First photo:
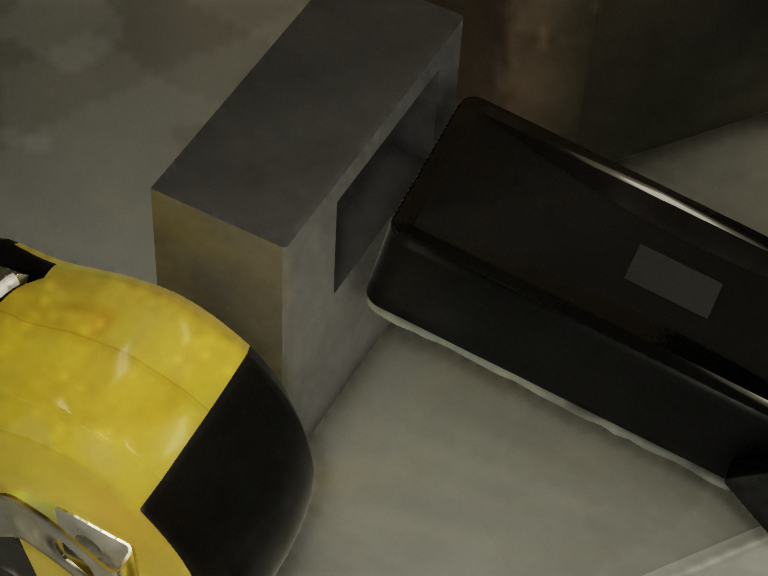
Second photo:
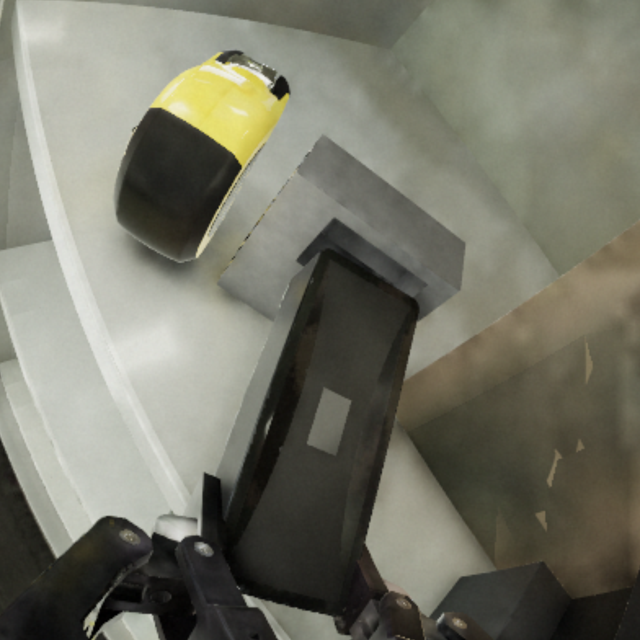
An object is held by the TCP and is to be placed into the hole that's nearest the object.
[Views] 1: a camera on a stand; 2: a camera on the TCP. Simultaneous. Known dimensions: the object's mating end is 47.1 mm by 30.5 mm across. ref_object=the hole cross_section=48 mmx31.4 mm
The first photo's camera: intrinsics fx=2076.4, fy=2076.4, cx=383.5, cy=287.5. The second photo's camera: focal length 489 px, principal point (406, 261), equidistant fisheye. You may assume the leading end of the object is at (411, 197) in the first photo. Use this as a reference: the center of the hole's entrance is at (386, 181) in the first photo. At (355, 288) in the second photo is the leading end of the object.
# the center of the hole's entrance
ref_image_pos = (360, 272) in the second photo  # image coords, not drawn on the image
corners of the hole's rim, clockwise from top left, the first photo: (439, 68), (431, 161), (333, 294), (336, 202)
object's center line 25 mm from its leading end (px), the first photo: (509, 245)
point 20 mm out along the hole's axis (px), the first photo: (464, 214)
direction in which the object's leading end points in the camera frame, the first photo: [-0.89, -0.44, 0.08]
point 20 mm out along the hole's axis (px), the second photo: (348, 306)
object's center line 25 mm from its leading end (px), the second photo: (338, 340)
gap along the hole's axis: 6 mm
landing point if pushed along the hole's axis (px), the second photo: (358, 278)
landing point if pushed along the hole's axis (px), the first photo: (388, 187)
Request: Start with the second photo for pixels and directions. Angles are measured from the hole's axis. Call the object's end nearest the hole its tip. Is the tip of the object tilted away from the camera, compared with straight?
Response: No
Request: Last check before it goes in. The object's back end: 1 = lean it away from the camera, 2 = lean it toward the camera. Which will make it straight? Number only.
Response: 2
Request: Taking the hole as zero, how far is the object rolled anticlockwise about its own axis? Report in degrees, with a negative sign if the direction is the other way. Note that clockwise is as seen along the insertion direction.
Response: 0.1
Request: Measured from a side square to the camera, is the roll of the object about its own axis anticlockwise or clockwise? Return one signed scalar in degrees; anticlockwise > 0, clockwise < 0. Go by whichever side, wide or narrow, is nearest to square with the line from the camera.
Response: -21.4
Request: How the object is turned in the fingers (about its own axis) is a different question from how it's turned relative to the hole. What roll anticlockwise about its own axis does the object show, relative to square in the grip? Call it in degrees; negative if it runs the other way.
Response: -1.5
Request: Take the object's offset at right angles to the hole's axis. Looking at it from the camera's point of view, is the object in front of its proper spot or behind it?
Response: behind
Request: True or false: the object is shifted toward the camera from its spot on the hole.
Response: False
